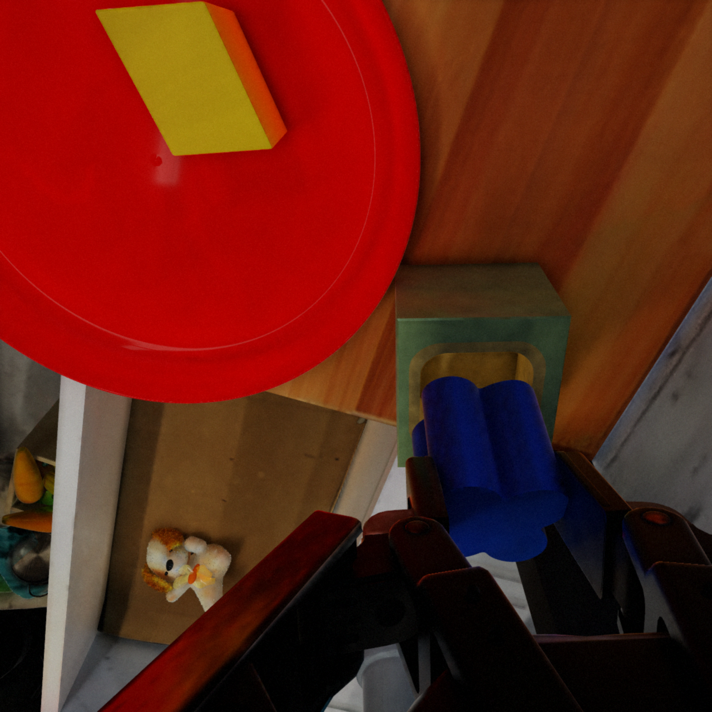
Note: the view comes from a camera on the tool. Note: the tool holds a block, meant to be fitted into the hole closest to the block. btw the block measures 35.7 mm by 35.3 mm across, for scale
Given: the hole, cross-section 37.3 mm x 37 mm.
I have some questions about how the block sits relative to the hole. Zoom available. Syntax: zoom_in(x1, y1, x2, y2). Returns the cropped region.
zoom_in(340, 300, 600, 560)
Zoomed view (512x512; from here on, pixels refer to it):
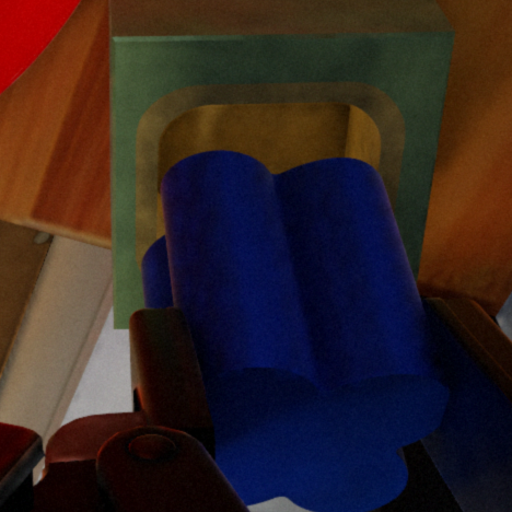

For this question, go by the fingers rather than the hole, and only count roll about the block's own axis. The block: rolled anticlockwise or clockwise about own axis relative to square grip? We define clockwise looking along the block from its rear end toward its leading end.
Clockwise

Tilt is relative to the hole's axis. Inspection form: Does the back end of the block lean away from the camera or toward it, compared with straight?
The back end leans 13° away from the camera.

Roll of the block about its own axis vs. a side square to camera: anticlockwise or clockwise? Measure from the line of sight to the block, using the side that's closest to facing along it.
Clockwise

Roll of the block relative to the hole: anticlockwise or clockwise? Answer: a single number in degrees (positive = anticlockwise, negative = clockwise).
-8

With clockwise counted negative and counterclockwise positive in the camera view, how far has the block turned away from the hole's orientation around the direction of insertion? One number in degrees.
-8°

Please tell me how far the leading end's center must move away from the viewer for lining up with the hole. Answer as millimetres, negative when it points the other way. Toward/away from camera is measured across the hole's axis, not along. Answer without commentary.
+2.5
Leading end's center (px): [258, 231]
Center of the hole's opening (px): [265, 198]
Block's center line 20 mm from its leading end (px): [278, 331]
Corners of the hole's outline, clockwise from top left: [158, 104], [386, 101], [363, 284], [155, 285]
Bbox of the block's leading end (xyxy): [133, 144, 398, 306]
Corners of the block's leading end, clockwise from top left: [169, 144], [398, 159], [335, 306], [133, 294]
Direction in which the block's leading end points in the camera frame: [0.00, -0.67, 0.74]
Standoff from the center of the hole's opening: 12.4 mm
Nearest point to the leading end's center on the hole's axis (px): [275, 240]
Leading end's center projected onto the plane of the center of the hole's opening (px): [249, 189]
